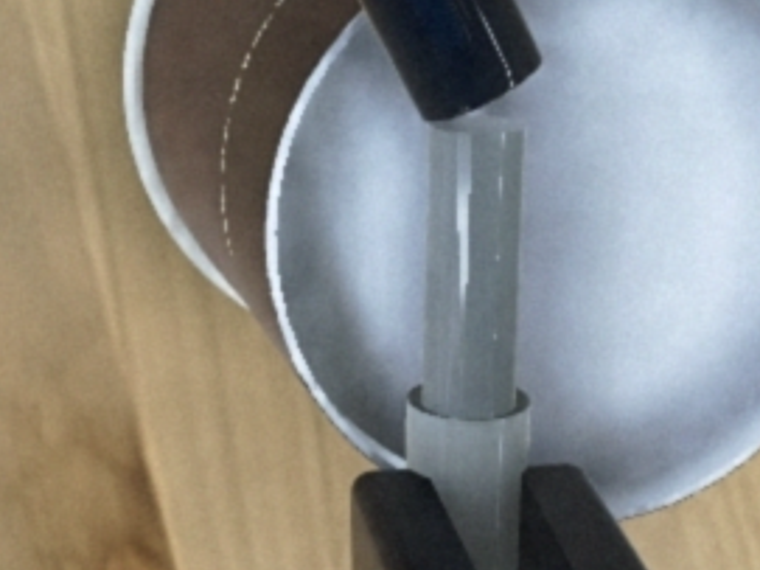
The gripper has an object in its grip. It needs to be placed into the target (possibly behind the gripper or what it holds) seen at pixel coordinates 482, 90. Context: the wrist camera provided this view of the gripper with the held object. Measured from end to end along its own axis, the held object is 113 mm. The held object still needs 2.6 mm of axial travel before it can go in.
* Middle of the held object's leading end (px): (477, 124)
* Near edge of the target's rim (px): (488, 101)
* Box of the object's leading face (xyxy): [428, 115, 526, 133]
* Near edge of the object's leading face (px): (482, 133)
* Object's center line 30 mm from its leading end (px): (467, 431)
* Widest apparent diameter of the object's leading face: 97 px
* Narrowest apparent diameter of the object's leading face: 18 px
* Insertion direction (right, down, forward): [-0.47, -0.85, -0.25]
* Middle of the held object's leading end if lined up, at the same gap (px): (495, 115)
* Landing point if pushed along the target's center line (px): (464, 99)
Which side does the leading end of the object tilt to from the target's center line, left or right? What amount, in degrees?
Right, 28°
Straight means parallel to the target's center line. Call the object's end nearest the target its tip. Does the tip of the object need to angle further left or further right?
Further left
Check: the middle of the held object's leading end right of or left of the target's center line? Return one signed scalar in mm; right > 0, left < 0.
-1.8
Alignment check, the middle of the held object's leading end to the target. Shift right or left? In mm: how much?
Right, 1.8 mm
